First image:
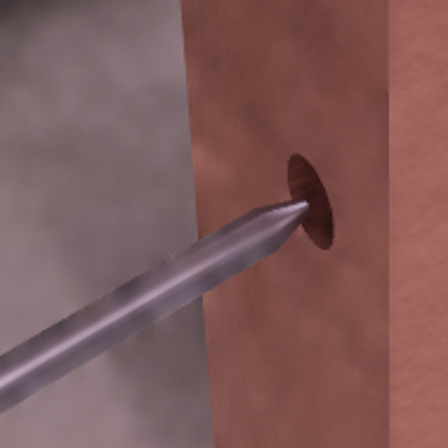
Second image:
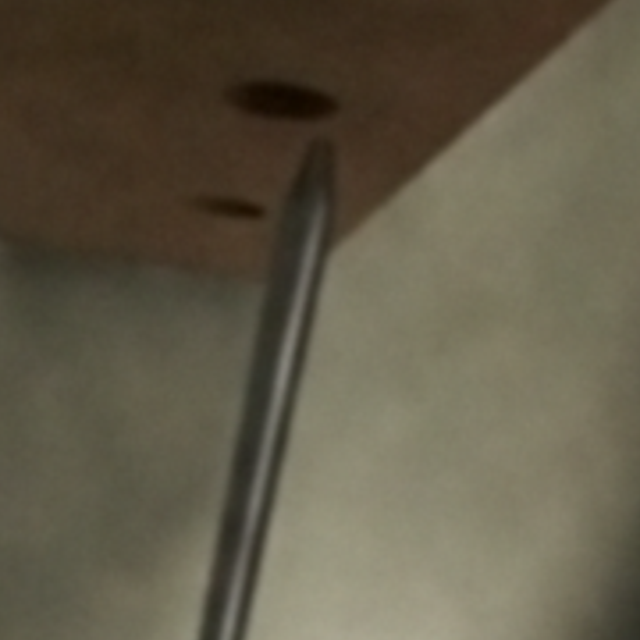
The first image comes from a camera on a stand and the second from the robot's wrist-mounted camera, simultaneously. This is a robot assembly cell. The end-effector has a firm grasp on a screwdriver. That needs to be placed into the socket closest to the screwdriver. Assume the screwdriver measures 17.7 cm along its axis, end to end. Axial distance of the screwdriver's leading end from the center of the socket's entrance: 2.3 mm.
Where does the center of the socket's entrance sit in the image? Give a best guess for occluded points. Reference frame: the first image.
(310, 201)
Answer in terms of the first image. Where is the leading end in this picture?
(305, 205)
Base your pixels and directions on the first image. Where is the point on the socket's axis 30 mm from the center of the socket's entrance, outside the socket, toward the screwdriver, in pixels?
(13, 310)
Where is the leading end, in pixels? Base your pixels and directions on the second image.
(322, 138)
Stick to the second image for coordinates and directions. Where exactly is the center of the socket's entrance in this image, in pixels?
(279, 101)
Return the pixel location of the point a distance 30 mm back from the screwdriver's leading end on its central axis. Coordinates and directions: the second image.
(235, 564)
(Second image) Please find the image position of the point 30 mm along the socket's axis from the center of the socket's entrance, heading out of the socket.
(184, 535)
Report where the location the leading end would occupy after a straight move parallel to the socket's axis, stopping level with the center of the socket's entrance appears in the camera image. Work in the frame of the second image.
(332, 98)
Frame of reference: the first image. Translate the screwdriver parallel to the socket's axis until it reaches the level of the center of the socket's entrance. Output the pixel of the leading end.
(327, 197)
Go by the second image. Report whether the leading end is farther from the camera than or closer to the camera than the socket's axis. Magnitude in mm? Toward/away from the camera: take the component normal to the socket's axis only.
closer, 3 mm
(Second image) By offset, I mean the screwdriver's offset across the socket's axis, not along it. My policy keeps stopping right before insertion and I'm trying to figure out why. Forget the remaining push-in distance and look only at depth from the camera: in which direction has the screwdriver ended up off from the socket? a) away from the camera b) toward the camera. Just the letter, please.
b
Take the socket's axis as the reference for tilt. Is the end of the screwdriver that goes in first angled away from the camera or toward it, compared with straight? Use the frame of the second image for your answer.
toward
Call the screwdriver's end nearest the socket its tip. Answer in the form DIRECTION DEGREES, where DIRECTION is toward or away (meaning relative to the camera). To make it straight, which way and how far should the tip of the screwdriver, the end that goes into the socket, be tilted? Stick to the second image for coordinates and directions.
away 11
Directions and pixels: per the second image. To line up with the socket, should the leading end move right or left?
left
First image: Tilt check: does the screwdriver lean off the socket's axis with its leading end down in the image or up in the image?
up
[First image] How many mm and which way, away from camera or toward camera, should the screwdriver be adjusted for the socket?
5 mm away from the camera.
